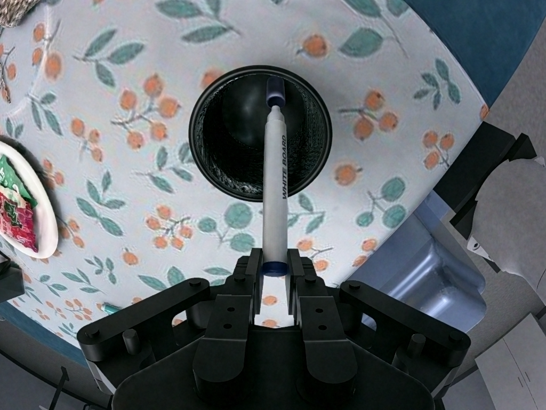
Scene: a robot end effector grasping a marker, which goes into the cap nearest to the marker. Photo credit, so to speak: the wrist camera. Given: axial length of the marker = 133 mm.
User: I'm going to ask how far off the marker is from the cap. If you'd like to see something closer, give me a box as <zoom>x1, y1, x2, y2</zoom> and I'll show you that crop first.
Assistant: <zoom>220, 60, 320, 160</zoom>
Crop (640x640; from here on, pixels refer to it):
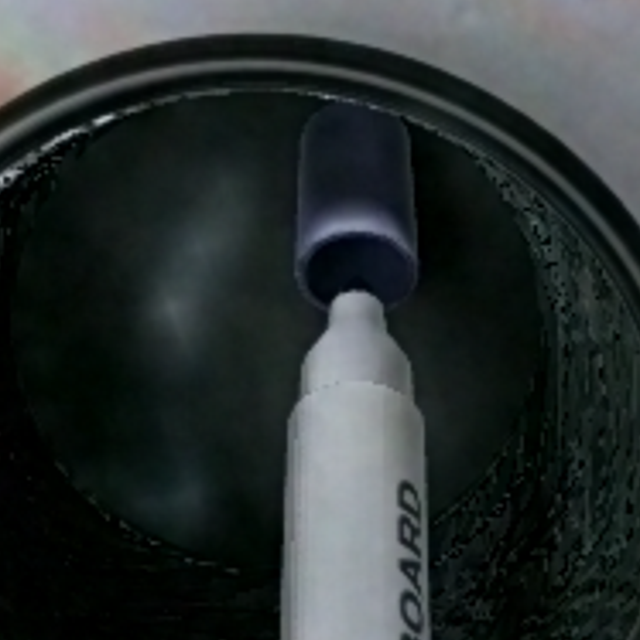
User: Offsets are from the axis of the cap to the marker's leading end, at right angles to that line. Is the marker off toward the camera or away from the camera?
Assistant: toward the camera
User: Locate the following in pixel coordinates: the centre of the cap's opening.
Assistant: (357, 274)
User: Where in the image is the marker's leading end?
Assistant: (356, 278)
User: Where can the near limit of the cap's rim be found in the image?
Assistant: (356, 235)
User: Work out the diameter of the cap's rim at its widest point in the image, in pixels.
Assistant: 104
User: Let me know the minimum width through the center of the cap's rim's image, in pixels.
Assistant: 76
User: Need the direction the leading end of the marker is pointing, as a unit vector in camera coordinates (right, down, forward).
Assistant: [0.01, -0.89, 0.46]
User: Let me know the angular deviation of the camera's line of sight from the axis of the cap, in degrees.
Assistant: 41.2
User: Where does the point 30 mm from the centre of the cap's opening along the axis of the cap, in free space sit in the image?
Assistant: (360, 438)
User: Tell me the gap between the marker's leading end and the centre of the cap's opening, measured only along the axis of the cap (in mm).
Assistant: 9.1
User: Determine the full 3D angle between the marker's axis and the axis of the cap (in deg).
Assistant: 0.8
